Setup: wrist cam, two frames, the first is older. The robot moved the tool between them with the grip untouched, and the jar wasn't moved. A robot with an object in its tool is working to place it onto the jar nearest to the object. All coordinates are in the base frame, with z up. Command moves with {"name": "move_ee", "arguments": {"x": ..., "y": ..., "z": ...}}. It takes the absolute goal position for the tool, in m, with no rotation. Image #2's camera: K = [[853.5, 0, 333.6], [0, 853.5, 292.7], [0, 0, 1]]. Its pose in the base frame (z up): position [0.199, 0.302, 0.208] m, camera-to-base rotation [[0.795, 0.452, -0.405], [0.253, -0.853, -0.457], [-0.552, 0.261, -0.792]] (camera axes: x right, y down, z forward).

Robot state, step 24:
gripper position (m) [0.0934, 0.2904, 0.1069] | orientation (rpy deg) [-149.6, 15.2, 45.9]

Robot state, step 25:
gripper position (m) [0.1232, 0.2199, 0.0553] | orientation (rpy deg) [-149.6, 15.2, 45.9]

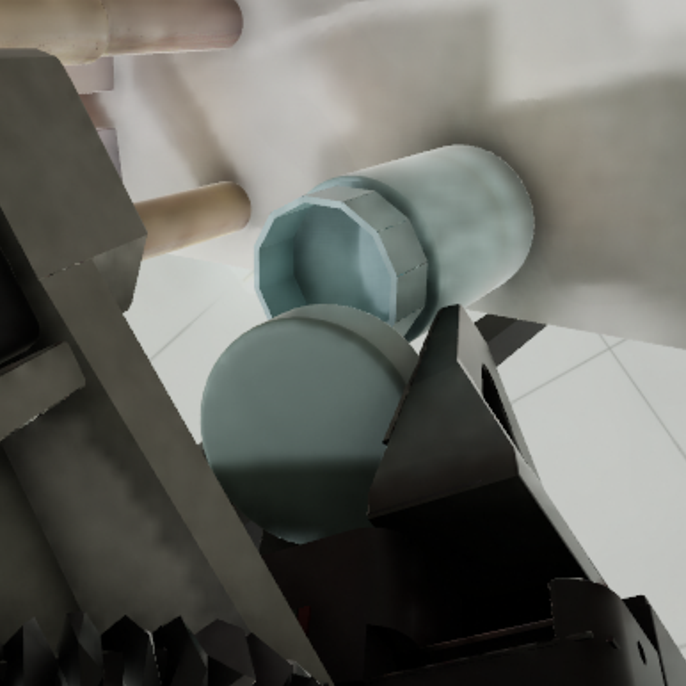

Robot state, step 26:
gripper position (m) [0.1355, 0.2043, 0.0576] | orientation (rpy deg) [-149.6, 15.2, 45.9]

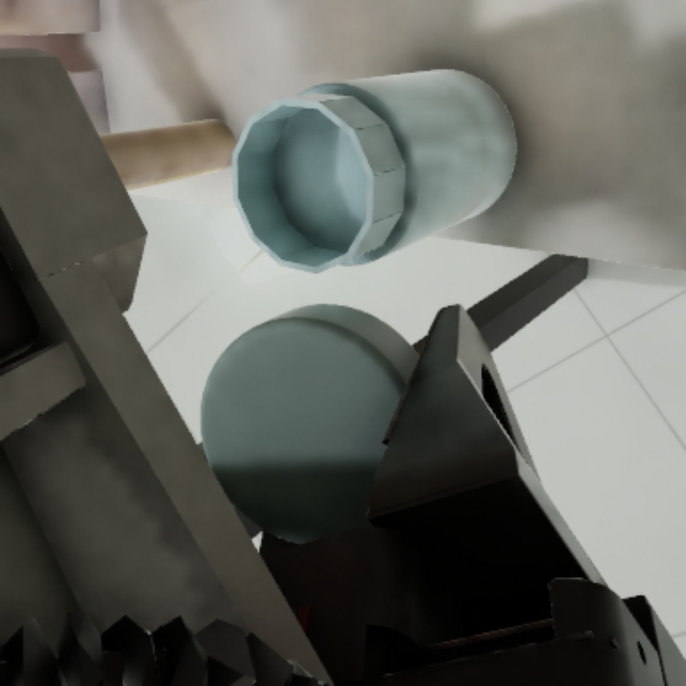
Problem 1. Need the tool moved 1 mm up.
{"name": "move_ee", "arguments": {"x": 0.1355, "y": 0.2043, "z": 0.0586}}
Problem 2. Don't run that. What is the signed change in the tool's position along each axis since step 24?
[0.0421, -0.0861, -0.0493]
